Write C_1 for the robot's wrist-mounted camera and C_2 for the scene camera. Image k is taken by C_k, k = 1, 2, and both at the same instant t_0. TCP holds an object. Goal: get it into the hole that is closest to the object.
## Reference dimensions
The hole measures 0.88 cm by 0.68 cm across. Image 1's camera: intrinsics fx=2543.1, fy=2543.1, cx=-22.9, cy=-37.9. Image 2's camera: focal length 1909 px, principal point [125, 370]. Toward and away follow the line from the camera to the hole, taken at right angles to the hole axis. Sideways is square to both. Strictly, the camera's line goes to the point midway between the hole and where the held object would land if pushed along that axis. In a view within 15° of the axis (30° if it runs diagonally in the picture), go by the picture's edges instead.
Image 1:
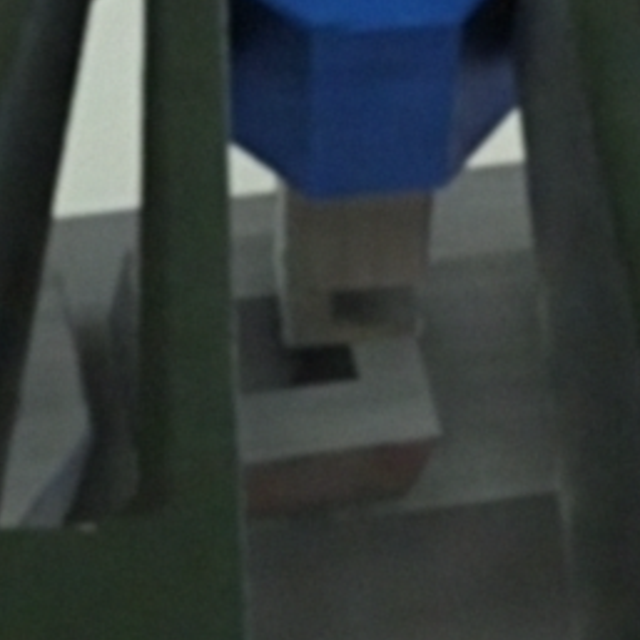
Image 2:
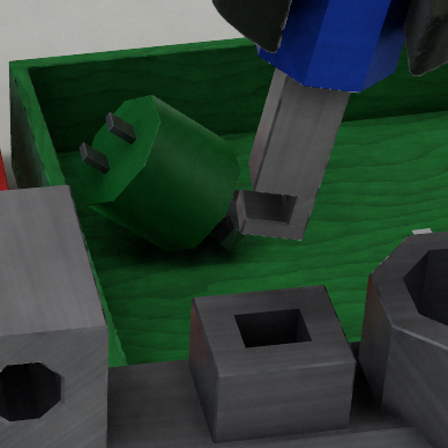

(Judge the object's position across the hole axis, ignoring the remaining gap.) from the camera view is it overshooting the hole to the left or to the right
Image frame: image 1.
to the right
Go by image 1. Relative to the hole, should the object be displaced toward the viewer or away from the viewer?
Away from the viewer
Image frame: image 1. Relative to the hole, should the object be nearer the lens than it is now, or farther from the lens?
Farther
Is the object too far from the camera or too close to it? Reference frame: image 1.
Too close to the camera, by 2 mm.
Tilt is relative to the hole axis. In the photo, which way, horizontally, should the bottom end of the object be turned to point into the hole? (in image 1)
Left
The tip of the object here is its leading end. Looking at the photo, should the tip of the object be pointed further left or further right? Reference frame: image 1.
It should be pointed further left.
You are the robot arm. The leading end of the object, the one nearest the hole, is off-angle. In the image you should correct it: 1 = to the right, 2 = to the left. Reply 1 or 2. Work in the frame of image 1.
2
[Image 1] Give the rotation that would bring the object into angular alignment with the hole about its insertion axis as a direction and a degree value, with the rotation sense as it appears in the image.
anticlockwise 7 deg
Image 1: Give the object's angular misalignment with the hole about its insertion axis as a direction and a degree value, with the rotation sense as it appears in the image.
clockwise 7 deg
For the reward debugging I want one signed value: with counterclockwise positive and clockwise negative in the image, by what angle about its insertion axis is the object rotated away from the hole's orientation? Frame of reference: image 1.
-7°
